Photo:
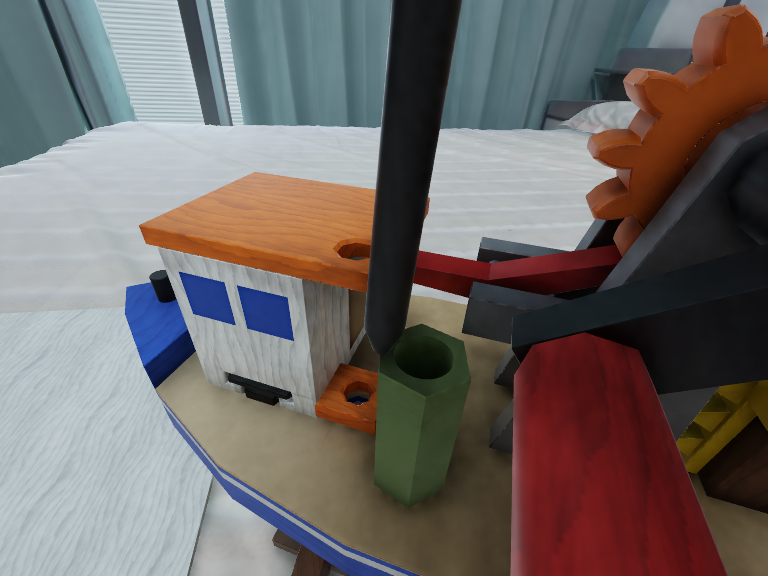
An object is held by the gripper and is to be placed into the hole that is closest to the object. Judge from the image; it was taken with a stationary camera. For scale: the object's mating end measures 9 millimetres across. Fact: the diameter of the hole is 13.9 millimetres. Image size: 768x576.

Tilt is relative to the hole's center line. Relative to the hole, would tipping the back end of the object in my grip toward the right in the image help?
No
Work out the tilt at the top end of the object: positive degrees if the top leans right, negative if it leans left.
+4°
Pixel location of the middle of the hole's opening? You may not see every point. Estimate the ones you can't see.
(423, 355)
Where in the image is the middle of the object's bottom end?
(381, 348)
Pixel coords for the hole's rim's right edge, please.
(453, 359)
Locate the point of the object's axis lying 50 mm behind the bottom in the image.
(413, 106)
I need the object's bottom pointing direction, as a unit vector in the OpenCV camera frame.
[-0.10, 0.82, 0.57]
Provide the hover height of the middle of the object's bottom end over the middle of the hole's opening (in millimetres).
1.7 mm
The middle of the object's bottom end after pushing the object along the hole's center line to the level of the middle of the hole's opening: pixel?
(381, 354)
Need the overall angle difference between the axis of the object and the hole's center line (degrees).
4 deg
